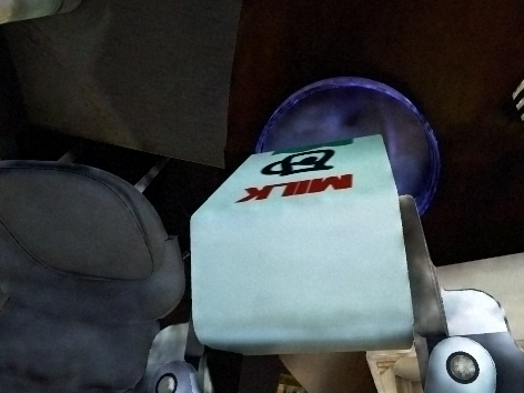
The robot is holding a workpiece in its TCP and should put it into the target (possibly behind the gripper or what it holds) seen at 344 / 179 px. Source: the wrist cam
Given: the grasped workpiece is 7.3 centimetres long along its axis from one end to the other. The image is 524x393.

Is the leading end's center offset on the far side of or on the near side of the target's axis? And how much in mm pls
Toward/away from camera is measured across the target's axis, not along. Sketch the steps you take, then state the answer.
Leading end at [325, 203], target at [344, 179]
Gap along the axis ≈ 39.5 mm
Pushed straight in, it lands at [328, 162]
Its miss has a component of 16.4 px to the near side
Scale that way ≈ 1.79 px/mm
Offset = 16.4 / 1.79 = 9.2 mm
Answer: Near side, 9.2 mm

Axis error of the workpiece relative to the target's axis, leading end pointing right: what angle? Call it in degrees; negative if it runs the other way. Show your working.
Leading end at [325, 203]
50 mm back along its center line: [313, 275]
If it were straight, that would be at [320, 292]
The difference has a component of 6.7 px left
At about 3.47 px/mm, that's 6.7 / 3.47 = 1.9 mm
Its tail end leans asin(1.9 / 50) = 2° that way, so its leading end points right
Answer: +2

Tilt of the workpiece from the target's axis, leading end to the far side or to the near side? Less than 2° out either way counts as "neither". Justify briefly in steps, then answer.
If it were straight, the workpiece would be seen about 31° from end-on
It's seen about 25° from end-on
Its tail end leans 31 - 25 = 6° to the near side, so its leading end points to the far side
Answer: Far side
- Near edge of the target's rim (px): [347, 84]
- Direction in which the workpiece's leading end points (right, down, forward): [0.12, -0.48, 0.87]
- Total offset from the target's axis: 12.4 mm
